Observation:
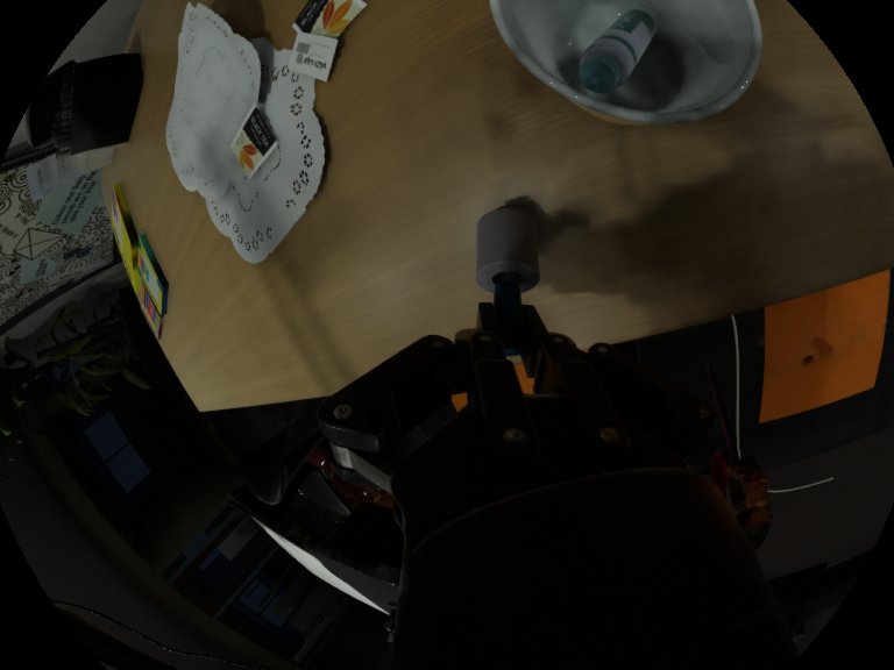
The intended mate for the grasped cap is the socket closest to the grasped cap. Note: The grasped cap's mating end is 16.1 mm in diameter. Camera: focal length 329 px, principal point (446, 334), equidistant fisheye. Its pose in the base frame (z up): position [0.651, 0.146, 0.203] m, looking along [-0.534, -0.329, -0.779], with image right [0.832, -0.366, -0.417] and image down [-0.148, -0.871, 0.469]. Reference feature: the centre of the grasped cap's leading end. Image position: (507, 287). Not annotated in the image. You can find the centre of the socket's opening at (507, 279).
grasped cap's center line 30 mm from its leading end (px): (507, 340)
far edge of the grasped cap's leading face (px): (507, 293)
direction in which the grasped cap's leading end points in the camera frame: [0.07, -0.94, 0.34]
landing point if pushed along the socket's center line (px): (507, 277)
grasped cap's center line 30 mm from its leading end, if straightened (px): (508, 340)
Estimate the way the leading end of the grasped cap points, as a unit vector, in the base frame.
[0.02, 0.68, -0.73]
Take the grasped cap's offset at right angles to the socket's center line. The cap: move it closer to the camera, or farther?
Farther
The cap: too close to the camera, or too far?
Too close
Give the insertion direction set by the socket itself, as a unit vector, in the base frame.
[0.00, 0.67, -0.74]
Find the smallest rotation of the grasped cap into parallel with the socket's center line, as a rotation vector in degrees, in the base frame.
[-1, 1, 1]
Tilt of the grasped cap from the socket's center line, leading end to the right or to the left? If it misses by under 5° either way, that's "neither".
neither
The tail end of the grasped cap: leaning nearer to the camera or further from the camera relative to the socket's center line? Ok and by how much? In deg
further, 1°
